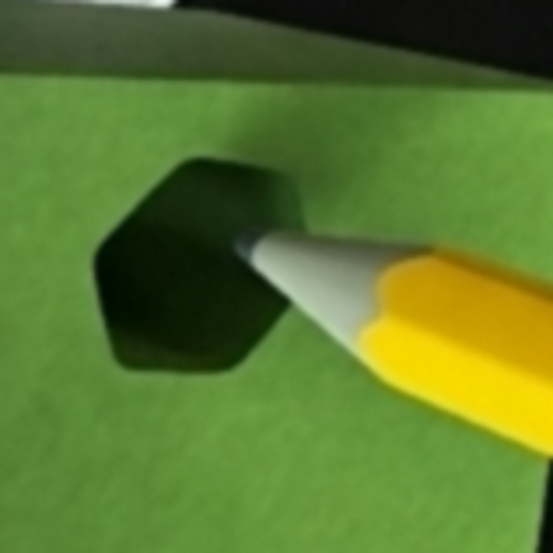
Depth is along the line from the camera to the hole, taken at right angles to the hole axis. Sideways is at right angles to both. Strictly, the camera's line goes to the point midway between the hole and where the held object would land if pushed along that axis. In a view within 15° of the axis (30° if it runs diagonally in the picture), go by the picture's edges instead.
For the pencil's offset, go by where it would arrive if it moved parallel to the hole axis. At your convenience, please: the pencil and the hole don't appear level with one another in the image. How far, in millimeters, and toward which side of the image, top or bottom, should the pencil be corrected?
Toward the bottom, 2.0 mm
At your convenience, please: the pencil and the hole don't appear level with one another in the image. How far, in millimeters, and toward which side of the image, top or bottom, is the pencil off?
Toward the top, 2.0 mm
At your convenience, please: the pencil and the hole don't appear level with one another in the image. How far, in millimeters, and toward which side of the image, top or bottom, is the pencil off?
Toward the top, 2.0 mm
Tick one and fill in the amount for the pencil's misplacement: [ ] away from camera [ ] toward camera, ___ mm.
Toward camera, 1.7 mm
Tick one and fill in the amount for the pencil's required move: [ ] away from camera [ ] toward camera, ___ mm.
Away from camera, 1.7 mm
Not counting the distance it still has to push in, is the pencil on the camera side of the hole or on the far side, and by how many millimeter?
On the camera side, 1.7 mm.
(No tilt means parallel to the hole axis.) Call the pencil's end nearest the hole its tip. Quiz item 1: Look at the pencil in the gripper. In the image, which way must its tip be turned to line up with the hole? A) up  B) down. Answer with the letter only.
B
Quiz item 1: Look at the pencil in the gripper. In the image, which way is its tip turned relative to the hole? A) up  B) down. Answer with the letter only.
A
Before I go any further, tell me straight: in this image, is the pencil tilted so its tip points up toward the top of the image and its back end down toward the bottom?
Yes
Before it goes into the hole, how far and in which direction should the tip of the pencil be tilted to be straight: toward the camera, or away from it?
5° away from the camera
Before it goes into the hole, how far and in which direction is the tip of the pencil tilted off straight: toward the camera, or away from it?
5° toward the camera
